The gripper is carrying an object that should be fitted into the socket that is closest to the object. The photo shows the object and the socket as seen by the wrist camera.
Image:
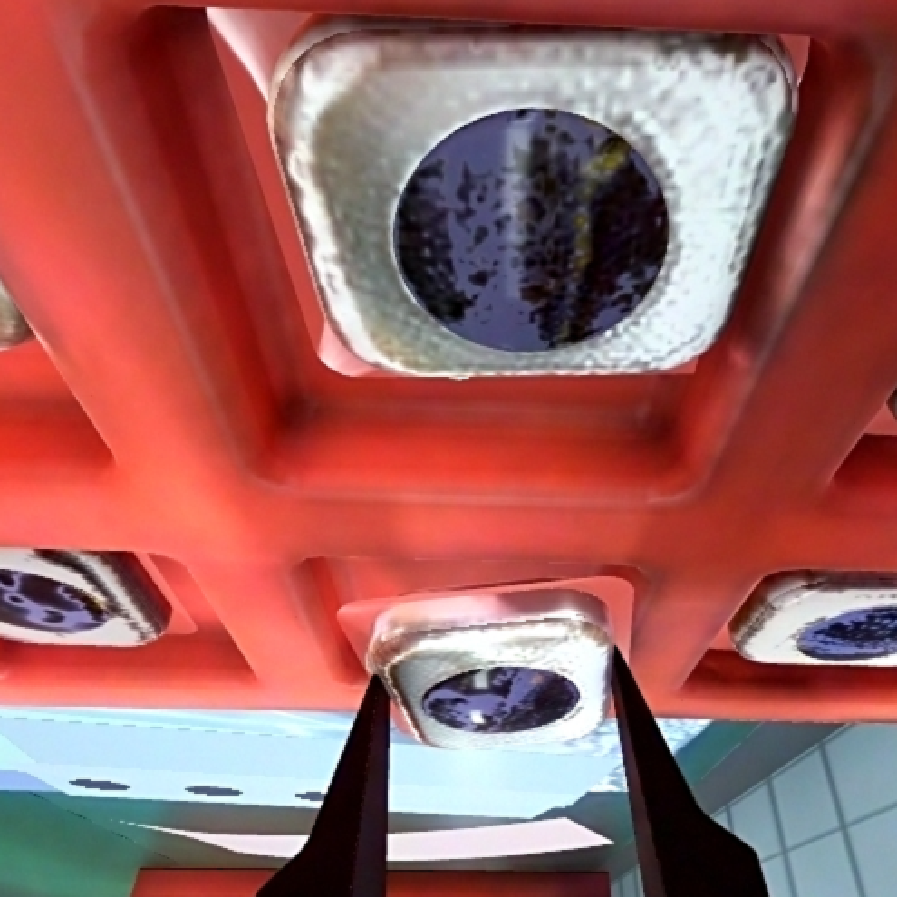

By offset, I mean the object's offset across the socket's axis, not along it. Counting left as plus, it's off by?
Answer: -5.0 mm
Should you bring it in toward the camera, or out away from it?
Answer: Out away from it
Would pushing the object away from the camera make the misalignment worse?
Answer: No
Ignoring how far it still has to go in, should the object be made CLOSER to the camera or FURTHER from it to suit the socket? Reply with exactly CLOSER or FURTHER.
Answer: FURTHER
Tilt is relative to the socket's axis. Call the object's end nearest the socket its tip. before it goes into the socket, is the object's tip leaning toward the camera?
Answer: no
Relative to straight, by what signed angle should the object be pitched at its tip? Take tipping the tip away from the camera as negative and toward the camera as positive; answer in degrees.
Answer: +5°
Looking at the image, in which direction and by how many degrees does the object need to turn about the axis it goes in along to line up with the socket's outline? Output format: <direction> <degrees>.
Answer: clockwise 9
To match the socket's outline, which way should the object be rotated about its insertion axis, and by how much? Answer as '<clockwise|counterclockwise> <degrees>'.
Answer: clockwise 9
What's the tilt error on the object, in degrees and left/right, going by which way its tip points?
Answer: 3° left
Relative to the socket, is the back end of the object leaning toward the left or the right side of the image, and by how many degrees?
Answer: Toward the right side, 3 degrees
